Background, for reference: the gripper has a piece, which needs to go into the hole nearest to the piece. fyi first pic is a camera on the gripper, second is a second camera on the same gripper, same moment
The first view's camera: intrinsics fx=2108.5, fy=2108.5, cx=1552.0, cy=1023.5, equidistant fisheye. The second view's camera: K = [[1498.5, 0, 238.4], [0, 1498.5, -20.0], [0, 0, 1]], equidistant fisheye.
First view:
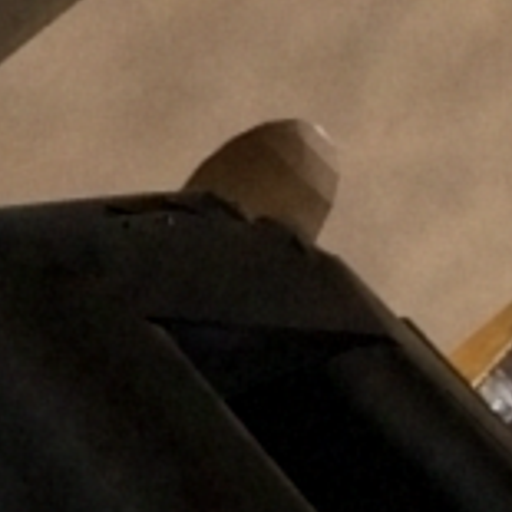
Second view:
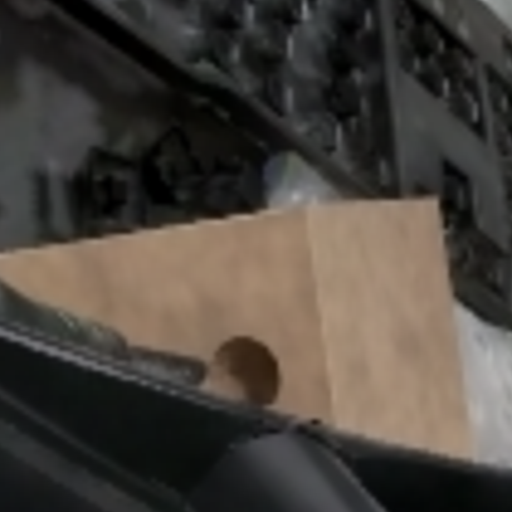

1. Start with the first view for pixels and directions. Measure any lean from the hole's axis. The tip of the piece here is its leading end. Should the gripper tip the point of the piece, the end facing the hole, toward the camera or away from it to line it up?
Away from it
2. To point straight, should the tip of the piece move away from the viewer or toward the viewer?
away
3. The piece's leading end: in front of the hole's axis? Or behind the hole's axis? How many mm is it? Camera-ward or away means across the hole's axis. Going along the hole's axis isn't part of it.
behind, 2 mm
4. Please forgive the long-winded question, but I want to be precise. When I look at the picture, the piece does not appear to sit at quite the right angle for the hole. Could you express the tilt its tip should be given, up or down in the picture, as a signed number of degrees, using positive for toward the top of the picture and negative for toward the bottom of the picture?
-4°
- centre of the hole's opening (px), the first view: (248, 218)
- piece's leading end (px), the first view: (381, 346)
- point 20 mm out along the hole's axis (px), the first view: (449, 411)
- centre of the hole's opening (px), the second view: (244, 377)
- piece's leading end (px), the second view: (196, 371)
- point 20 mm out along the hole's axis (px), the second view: (170, 393)
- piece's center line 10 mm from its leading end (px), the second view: (157, 366)
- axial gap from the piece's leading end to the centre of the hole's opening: 12 mm
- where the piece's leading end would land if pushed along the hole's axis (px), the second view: (239, 362)
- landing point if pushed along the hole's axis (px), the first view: (266, 235)
